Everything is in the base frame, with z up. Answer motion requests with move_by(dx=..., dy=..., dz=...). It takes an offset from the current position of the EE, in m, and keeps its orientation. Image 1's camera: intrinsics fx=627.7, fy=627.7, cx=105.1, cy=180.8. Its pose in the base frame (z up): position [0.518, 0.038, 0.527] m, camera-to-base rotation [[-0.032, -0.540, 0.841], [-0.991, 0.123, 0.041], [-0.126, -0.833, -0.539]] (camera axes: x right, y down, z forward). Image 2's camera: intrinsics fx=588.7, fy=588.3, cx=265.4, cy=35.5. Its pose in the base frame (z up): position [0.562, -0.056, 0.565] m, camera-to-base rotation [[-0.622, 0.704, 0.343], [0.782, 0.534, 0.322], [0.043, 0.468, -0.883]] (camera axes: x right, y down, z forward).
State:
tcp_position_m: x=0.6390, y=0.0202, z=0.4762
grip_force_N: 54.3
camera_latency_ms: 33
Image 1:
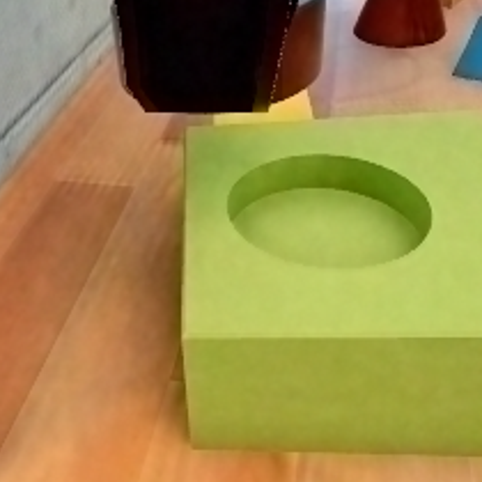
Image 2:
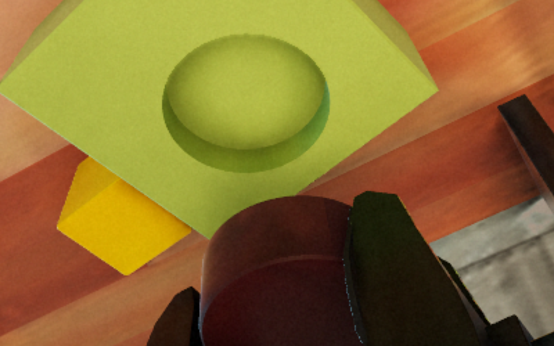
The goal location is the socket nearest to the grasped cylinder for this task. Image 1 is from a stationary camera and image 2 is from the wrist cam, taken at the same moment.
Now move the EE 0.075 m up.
move_by(dx=0.0000, dy=0.0000, dz=0.0750)

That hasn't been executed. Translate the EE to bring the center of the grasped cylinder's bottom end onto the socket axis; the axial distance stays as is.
move_by(dx=-0.0099, dy=-0.0206, dz=0.0000)
